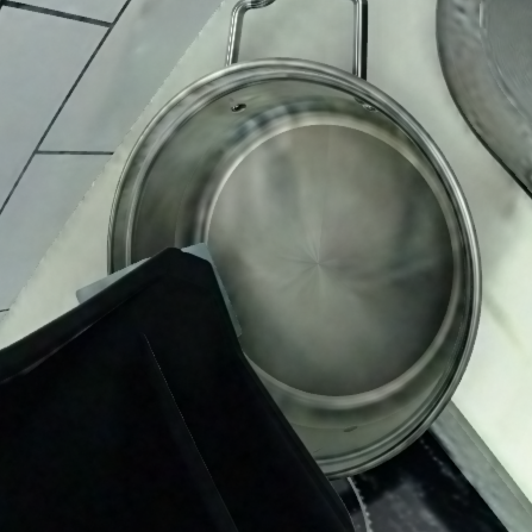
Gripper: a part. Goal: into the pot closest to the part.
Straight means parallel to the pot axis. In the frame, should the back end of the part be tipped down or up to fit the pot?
up

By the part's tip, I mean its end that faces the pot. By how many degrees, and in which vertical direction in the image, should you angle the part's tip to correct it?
5° down

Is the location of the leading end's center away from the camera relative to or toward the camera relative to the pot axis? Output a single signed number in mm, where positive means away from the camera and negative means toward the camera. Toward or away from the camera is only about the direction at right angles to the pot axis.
20.4

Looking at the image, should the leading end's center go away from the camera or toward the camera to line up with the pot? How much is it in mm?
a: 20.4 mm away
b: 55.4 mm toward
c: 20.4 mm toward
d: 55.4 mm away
c

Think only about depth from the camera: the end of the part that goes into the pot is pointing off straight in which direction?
Away from the camera

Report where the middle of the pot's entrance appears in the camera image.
(259, 279)

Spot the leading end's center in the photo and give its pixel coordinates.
(188, 301)

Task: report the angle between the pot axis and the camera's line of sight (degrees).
34 degrees

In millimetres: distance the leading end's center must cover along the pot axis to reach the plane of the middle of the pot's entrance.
2.3 mm

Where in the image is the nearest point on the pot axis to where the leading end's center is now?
(254, 281)

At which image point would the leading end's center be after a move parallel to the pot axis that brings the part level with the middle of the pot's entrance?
(194, 300)
